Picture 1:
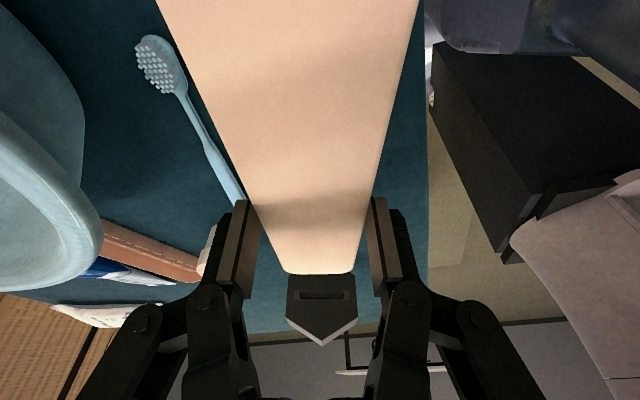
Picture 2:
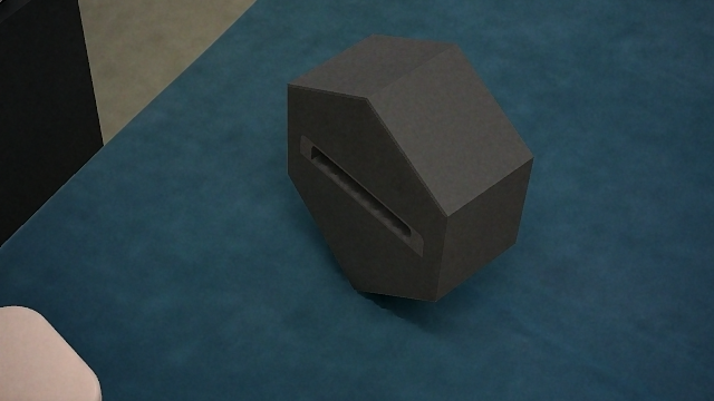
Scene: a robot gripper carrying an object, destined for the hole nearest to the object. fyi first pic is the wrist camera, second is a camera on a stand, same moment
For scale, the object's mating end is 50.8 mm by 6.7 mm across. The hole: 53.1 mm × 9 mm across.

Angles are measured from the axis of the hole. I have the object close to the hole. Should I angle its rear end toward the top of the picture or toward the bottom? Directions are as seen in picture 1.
Top
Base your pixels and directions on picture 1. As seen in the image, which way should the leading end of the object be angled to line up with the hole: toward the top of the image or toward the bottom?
bottom
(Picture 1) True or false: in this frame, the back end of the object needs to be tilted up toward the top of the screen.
True
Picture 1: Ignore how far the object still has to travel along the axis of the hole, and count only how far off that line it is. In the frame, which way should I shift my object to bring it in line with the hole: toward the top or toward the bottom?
top
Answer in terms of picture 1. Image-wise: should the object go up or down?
Up
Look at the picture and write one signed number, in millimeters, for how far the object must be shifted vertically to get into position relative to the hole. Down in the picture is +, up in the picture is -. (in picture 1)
-16.7 mm
